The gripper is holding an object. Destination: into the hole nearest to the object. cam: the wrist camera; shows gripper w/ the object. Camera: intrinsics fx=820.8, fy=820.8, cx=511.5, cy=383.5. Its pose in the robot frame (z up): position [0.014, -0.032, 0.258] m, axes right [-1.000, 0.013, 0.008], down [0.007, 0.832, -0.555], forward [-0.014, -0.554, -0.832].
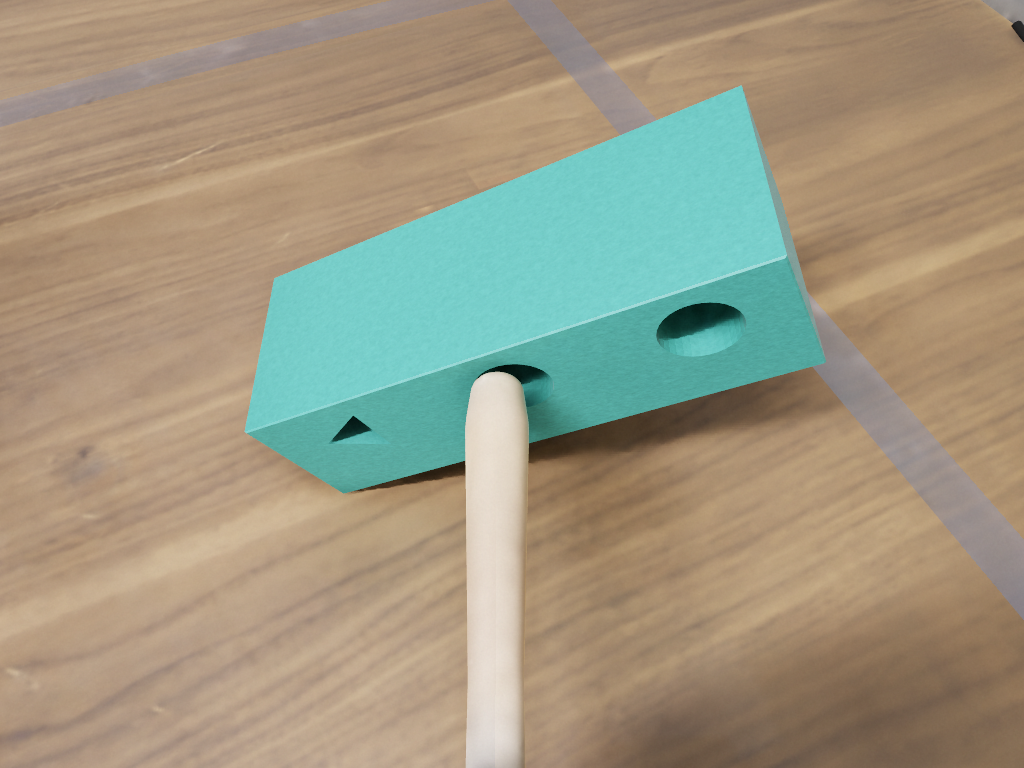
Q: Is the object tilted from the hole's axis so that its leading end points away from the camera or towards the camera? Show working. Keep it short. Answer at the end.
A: Leading end at [497, 382]
50 mm back along its center line: [496, 551]
If it were straight, that would be at [498, 556]
The difference has a component of 4.3 px towards the camera
At about 1.61 px/mm, that's 4.3 / 1.61 = 2.7 mm
Its rear end leans asin(2.7 / 50) = 3° that way, so its leading end points away from the camera
=> away
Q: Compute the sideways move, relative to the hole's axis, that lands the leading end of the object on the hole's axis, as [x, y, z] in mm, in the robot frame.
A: [-4.6, 0.0, -5.4]
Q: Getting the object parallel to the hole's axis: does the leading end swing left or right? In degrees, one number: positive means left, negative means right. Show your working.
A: Leading end at [497, 382]
50 mm back along its center line: [496, 551]
If it were straight, that would be at [498, 556]
The difference has a component of 1.4 px left
At about 4.21 px/mm, that's 1.4 / 4.21 = 0.3 mm
Its rear end leans asin(0.3 / 50) = 0° that way
=> 0
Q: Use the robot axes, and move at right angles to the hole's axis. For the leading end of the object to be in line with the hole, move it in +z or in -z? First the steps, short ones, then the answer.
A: Move right ≈ 4.6 mm, along [-1.00, 0.00, 0.01]
Move away from the camera ≈ 5.5 mm, along [-0.01, 0.00, -1.00]
z: 4.6 × 0.01 + 5.5 × -1.0 = -5.5 mm
=> -z
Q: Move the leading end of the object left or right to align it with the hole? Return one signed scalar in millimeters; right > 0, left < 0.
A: 4.6
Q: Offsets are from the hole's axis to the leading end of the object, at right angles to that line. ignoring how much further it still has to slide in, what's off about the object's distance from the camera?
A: it's too close
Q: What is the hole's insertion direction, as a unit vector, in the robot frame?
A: [0.00, -1.00, 0.00]
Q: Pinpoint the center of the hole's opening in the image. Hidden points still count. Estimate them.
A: [513, 387]
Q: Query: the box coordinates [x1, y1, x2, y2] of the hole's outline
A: [473, 364, 554, 408]
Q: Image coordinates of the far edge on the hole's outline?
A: [513, 408]
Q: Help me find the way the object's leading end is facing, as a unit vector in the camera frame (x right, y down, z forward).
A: [-0.01, -0.80, 0.60]
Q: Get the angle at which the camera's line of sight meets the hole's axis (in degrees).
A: 57 degrees
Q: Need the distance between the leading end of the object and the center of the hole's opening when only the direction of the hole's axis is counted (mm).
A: 1.9 mm
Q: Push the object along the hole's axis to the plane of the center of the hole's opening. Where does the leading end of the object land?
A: [497, 376]
